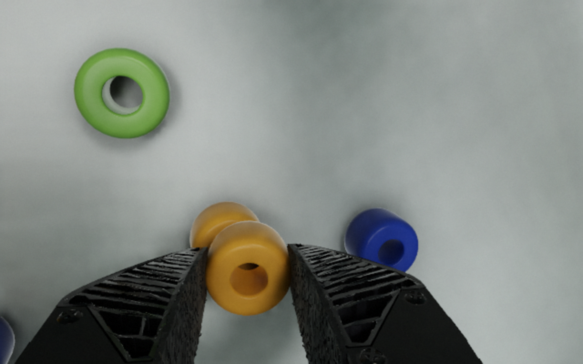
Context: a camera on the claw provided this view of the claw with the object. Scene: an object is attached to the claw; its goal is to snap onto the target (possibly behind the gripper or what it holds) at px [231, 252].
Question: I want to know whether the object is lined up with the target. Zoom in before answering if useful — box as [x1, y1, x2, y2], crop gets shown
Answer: [160, 150, 350, 340]
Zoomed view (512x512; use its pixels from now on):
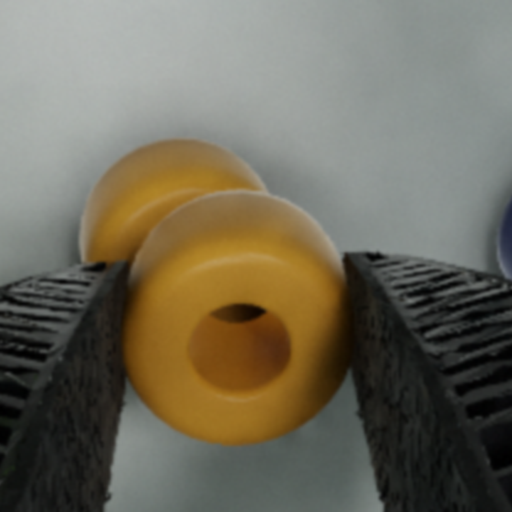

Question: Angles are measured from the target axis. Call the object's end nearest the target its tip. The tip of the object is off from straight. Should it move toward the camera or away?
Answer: toward

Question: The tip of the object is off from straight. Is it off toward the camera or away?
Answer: away

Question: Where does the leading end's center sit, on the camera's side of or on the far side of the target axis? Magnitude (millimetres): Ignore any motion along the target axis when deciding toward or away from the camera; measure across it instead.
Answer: Far side, 1.7 mm

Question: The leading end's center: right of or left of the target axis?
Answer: Right

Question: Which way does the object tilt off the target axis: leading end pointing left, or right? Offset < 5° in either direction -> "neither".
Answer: Right

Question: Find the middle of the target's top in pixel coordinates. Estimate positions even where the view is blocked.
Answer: [192, 274]

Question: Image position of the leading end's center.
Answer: [237, 281]

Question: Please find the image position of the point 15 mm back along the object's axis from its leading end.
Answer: [239, 334]

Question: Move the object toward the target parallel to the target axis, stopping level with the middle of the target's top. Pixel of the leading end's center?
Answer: [233, 270]
